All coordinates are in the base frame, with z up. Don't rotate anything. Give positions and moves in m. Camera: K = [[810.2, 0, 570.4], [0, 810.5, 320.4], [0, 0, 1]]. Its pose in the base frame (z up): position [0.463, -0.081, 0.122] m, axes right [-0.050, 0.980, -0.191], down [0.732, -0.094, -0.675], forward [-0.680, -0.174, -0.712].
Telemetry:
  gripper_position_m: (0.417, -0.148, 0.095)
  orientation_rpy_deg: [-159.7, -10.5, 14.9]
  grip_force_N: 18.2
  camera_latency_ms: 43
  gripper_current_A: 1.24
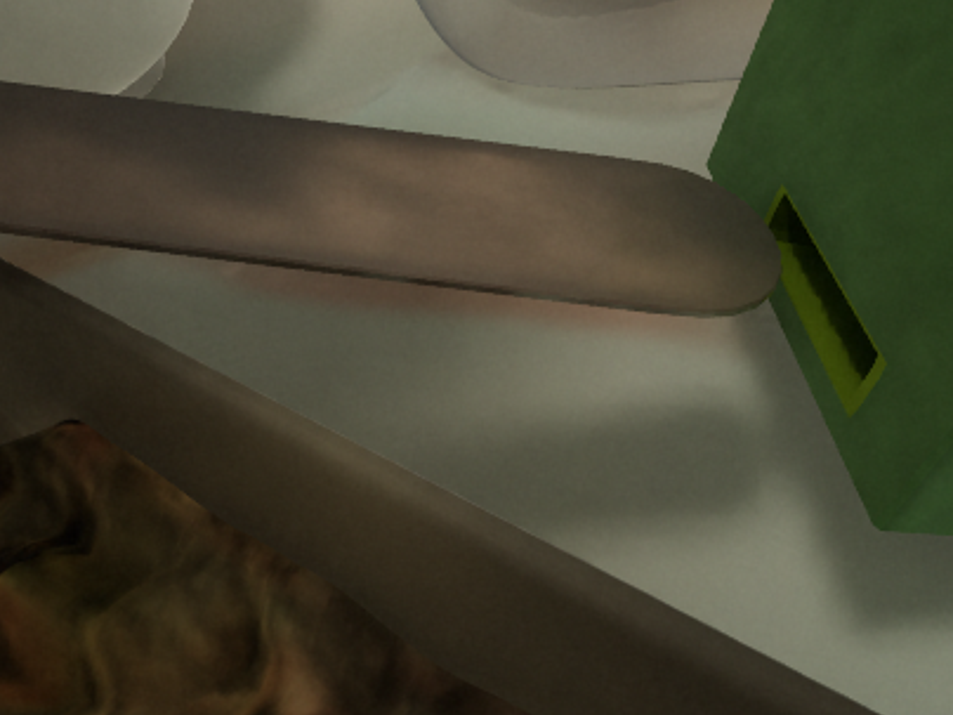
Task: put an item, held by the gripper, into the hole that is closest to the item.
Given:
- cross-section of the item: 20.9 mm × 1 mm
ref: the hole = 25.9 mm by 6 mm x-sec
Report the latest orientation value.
[-159.7, -10.5, 14.9]
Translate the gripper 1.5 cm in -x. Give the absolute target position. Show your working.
Now at (0.417, -0.148, 0.095)
Move by (-0.015, 0.000, 0.000)
x: 0.417 - 0.015 = 0.402
y: -0.148 + 0.000 = -0.148
z: 0.095 + 0.000 = 0.095
=> (0.402, -0.148, 0.095)
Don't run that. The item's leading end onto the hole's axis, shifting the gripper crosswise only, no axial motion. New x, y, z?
(0.418, -0.149, 0.092)
